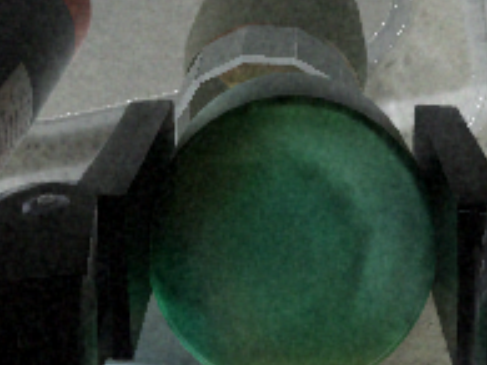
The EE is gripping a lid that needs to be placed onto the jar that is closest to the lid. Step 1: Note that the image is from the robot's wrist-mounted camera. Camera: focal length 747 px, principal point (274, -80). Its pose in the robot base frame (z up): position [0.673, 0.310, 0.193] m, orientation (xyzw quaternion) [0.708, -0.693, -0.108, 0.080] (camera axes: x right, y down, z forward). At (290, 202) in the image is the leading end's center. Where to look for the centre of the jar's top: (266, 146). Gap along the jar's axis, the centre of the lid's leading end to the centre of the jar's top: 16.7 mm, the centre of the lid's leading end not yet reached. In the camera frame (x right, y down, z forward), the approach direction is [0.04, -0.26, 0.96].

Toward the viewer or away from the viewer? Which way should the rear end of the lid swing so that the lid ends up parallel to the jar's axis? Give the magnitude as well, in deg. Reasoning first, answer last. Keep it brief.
Leading end at (290, 202)
10 mm back along its center line: (289, 227)
If it were straight, that would be at (288, 244)
The difference has a component of 15.4 px toward the viewer
At about 5.78 px/mm, that's 15.4 / 5.78 = 2.7 mm
Its rear end leans asin(2.7 / 10) = 16° that way, so its leading end points away from the viewer
Answer: 16° away
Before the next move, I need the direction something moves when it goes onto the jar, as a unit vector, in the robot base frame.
[0.00, 0.00, -1.00]
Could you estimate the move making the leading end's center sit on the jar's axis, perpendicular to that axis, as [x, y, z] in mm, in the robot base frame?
[-0.4, 4.7, 0.0]
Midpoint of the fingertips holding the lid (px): (291, 153)
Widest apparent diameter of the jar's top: 201 px
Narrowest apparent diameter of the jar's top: 175 px
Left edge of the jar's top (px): (166, 138)
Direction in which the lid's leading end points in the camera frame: [0.03, 0.00, 1.00]
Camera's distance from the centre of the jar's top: 14.3 cm
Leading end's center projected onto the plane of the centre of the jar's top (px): (292, 145)
